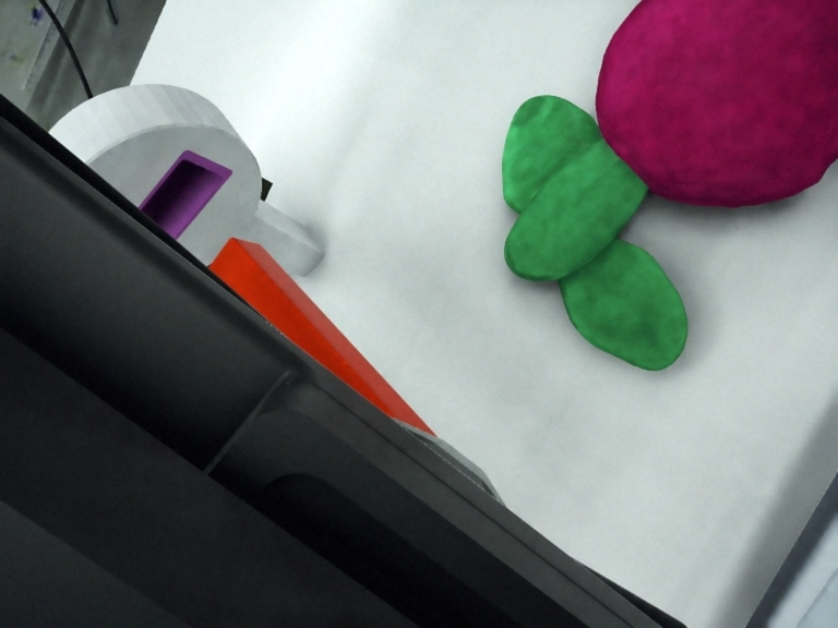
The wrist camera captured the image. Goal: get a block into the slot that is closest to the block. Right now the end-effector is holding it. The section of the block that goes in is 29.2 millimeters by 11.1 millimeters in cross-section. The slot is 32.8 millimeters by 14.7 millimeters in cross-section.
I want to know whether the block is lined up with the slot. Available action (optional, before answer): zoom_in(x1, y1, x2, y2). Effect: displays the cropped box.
zoom_in(0, 100, 300, 400)
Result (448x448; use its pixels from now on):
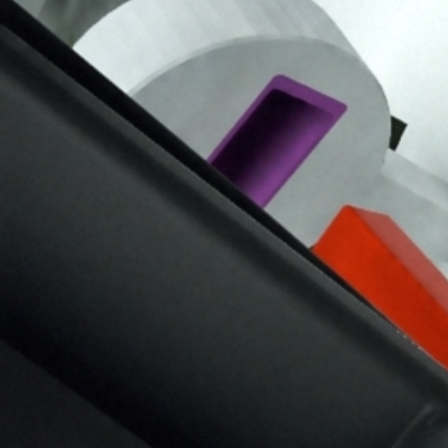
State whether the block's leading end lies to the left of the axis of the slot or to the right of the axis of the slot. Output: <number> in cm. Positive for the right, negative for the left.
-0.01
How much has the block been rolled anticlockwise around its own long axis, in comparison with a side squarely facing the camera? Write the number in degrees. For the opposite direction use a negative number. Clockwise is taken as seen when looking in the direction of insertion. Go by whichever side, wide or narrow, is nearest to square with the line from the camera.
+27
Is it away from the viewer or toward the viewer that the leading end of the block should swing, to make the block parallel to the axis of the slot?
Away
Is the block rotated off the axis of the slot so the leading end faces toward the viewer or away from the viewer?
Toward
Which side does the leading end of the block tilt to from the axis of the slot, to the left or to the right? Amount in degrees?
Left, 7°
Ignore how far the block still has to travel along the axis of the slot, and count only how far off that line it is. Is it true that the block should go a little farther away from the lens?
Yes
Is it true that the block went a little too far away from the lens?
No
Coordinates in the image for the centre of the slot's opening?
[248, 170]
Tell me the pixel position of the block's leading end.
[315, 277]
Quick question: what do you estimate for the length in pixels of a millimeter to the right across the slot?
5.9
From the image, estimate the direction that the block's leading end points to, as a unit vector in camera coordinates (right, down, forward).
[-0.66, -0.66, 0.36]
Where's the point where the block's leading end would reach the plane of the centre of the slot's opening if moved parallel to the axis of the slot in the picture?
[239, 157]
